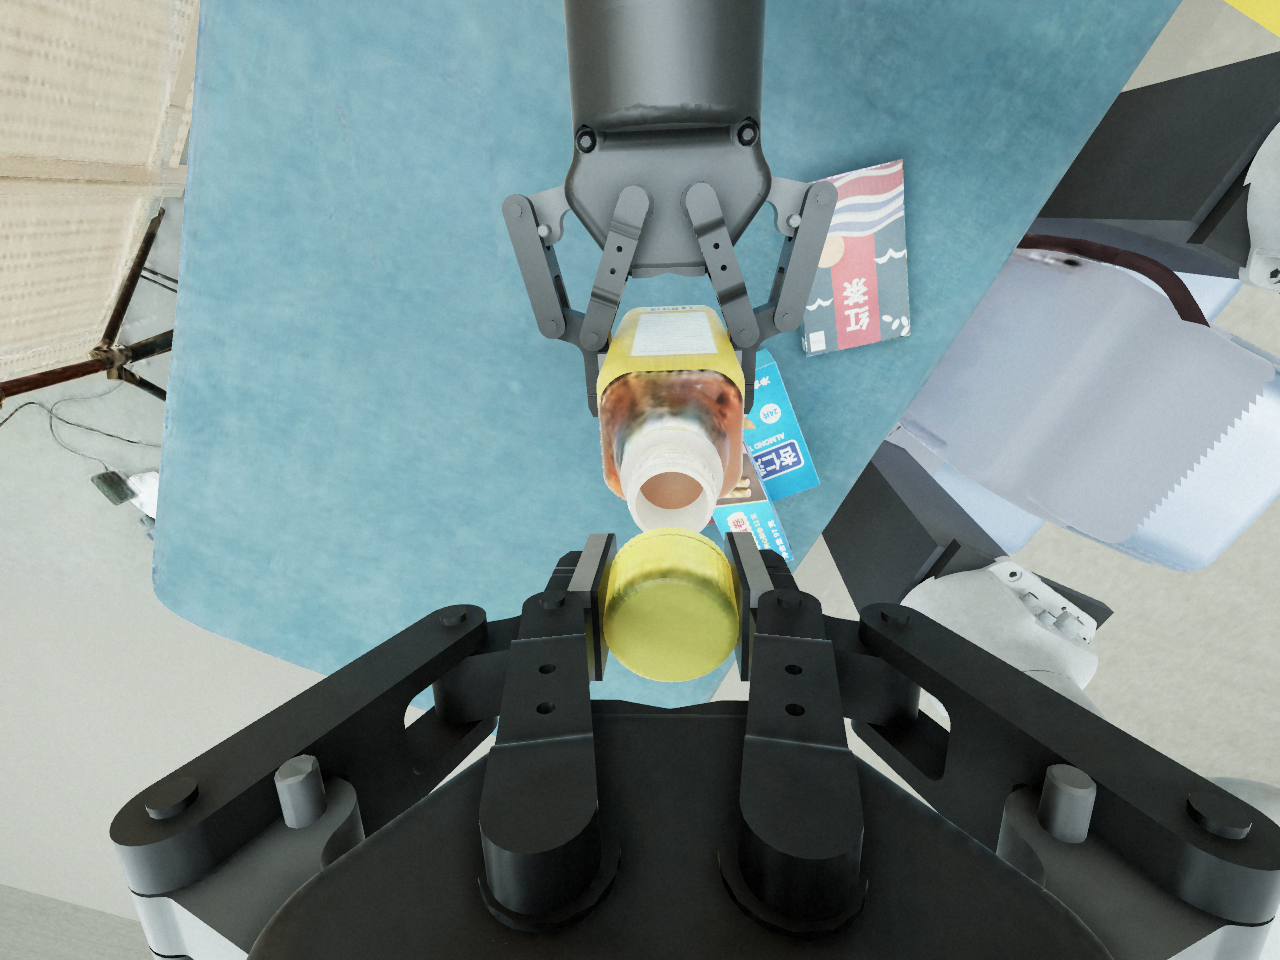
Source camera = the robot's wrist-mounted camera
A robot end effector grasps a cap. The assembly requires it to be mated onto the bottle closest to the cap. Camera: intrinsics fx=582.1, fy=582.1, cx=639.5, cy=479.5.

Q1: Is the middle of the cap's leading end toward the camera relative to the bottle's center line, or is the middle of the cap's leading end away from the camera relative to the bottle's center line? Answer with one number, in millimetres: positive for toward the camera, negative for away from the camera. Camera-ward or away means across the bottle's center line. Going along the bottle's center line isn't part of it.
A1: -6.0
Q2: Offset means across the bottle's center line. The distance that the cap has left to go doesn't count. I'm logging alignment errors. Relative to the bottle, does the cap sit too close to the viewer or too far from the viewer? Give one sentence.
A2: It sits too far from the viewer.
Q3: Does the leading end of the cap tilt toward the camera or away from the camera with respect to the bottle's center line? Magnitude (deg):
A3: 0°
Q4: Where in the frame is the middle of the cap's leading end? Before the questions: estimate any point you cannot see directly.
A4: (670, 578)
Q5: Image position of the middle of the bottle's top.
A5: (671, 505)
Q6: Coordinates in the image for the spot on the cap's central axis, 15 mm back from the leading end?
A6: (670, 615)
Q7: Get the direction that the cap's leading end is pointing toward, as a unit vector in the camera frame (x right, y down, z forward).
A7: [0.04, -0.42, 0.90]
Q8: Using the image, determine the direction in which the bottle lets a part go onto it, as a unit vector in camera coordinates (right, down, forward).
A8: [0.05, -0.42, 0.91]
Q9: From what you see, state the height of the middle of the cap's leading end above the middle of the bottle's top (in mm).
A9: 28.8
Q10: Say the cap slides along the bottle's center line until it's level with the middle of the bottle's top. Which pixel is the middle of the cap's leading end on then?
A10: (670, 523)
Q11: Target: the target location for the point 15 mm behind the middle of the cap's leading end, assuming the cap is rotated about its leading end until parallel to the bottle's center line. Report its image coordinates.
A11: (670, 615)
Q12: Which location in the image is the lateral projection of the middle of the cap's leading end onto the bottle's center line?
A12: (671, 558)
